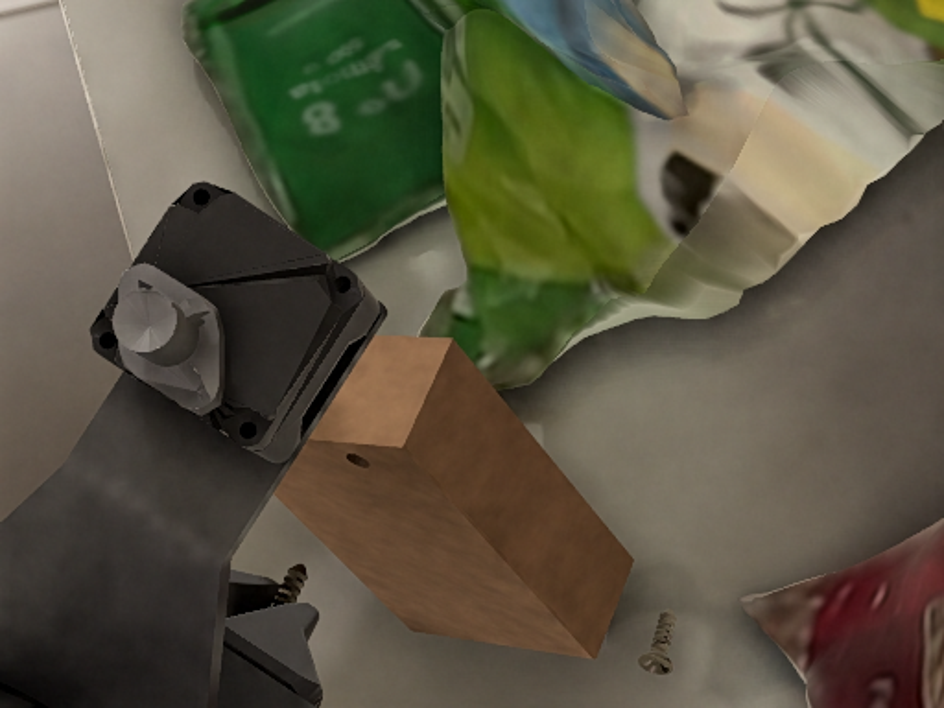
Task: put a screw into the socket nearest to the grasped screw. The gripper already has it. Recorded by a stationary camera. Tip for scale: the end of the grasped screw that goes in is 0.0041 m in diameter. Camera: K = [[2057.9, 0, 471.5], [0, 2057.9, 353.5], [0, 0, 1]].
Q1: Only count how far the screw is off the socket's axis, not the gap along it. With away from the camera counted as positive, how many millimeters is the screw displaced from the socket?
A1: 3.8 mm
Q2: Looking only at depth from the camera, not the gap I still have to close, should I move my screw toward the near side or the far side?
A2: Toward the near side.
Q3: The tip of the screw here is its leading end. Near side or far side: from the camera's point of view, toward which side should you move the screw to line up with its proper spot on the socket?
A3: Near side
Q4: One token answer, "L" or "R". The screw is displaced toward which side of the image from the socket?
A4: L
